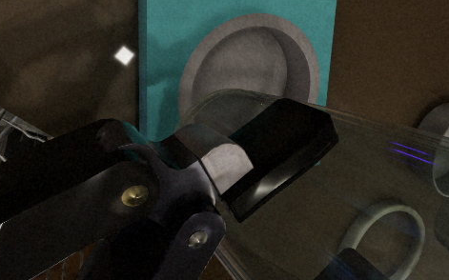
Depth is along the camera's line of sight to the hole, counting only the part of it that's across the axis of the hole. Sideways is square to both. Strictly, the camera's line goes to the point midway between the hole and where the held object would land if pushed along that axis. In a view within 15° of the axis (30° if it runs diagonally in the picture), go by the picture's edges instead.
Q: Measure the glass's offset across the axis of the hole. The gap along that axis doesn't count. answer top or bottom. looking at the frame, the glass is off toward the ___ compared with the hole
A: bottom
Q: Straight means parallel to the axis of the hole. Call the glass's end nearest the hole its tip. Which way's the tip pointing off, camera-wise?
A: Toward the camera.
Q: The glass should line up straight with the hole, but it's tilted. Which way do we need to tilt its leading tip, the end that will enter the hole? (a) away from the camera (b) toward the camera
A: a
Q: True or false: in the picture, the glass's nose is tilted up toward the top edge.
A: False
